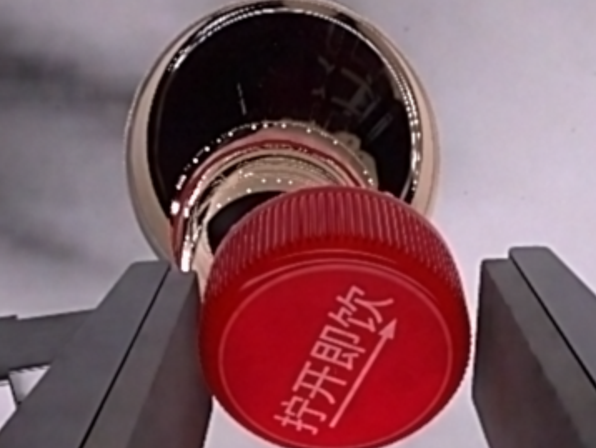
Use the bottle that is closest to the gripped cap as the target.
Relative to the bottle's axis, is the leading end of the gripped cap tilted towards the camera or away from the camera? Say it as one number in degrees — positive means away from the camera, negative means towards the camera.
-12
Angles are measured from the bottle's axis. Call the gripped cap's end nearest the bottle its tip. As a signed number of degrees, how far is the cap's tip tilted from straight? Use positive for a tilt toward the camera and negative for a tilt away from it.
+12°
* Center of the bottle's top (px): x=273, y=274
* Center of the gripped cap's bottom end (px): x=332, y=301
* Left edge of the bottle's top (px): x=177, y=273
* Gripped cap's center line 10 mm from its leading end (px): x=334, y=352
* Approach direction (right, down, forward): [-0.01, -0.50, 0.87]
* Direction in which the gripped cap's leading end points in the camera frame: [0.00, -0.67, 0.75]
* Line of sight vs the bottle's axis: 20 degrees
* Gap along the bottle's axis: 11.7 mm
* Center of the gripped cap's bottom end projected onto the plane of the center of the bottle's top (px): x=329, y=268
